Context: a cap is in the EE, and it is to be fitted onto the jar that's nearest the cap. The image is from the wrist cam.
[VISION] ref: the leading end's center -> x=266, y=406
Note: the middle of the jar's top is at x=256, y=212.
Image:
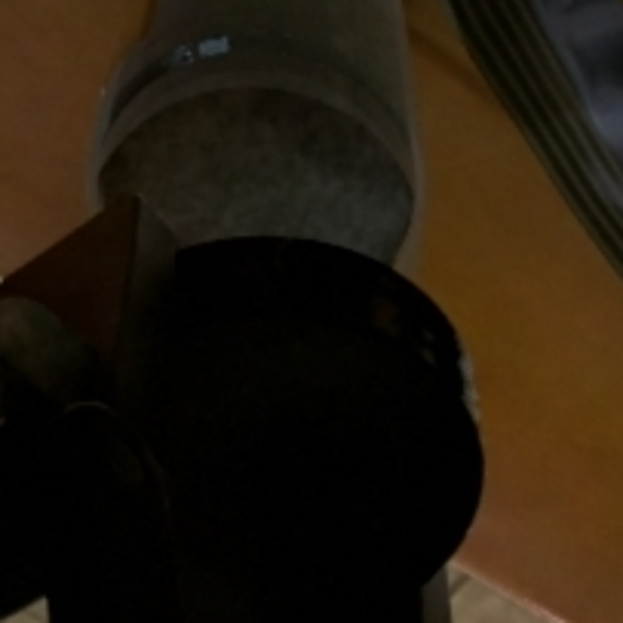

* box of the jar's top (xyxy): [105, 71, 404, 342]
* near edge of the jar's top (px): x=261, y=68
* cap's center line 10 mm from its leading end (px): x=266, y=470
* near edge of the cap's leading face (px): x=275, y=233
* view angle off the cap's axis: 40°
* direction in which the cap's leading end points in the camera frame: [-0.05, -0.62, 0.78]
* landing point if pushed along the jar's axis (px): x=271, y=262
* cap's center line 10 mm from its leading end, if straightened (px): x=264, y=460

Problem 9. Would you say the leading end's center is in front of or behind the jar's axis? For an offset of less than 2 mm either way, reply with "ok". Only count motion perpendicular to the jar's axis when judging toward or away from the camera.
behind

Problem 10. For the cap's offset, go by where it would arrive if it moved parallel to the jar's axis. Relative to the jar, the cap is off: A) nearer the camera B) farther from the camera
B

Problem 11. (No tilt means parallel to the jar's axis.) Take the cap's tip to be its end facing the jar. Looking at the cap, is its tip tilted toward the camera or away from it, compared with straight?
toward

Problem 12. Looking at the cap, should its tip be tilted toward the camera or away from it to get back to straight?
away
